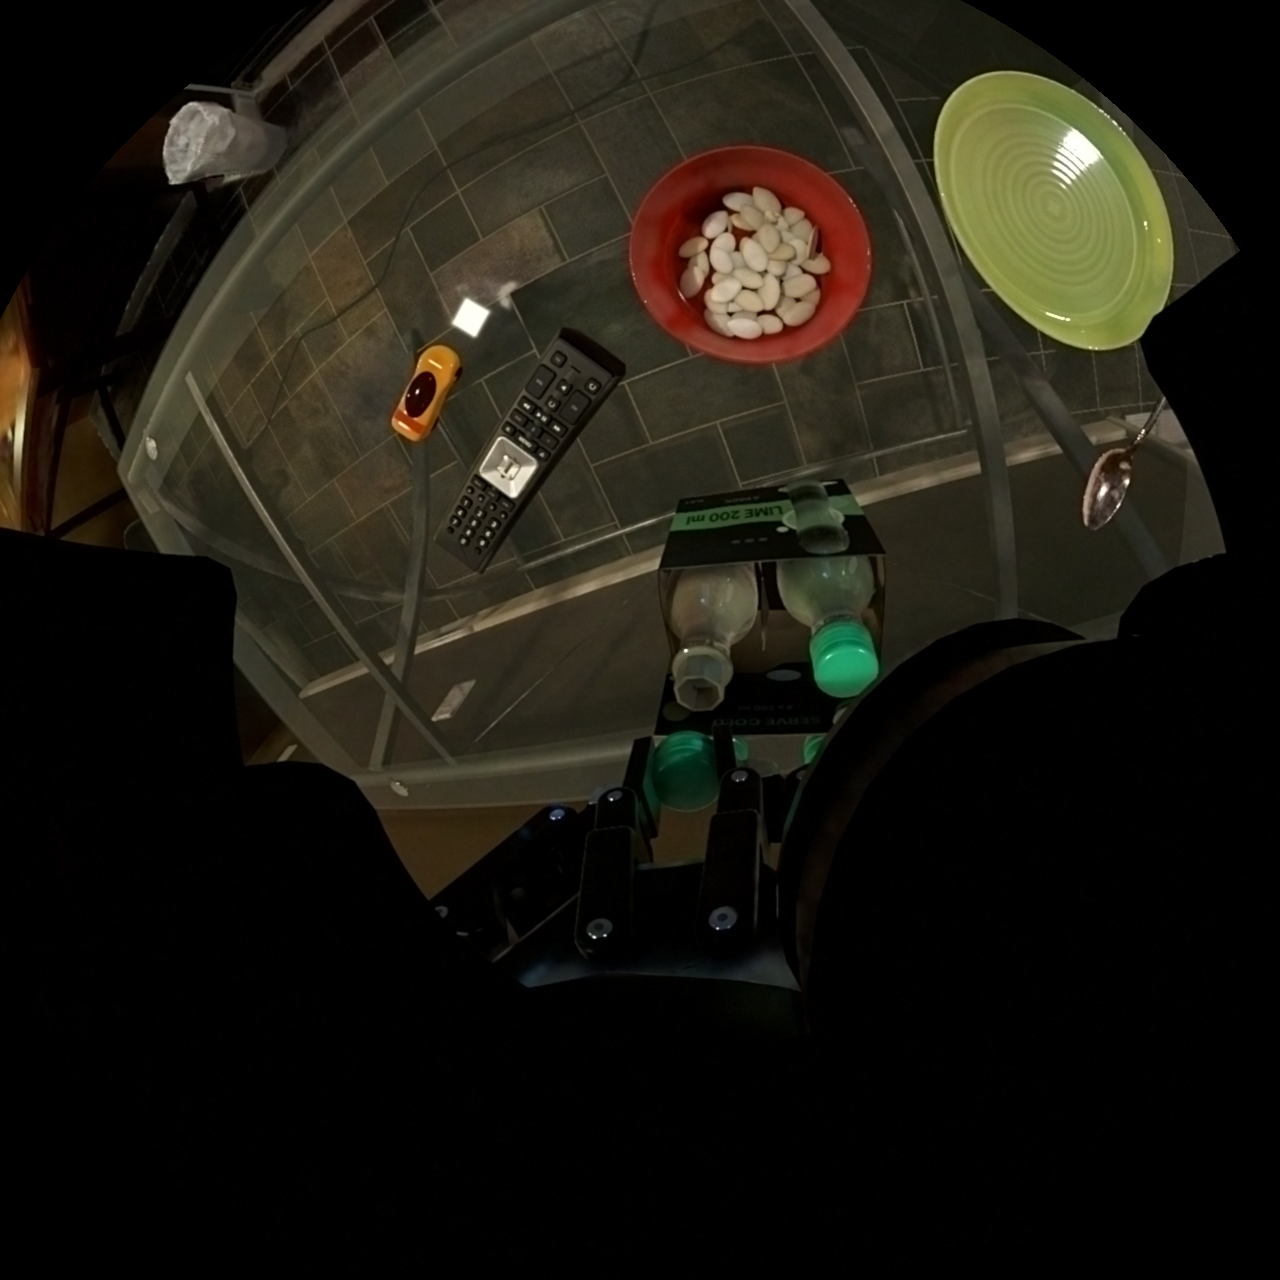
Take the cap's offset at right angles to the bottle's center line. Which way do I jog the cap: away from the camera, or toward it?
toward
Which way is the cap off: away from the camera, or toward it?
away
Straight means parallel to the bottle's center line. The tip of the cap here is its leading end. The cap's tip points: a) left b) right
a
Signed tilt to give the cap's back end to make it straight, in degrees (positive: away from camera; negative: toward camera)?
+17°
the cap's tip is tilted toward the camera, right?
no
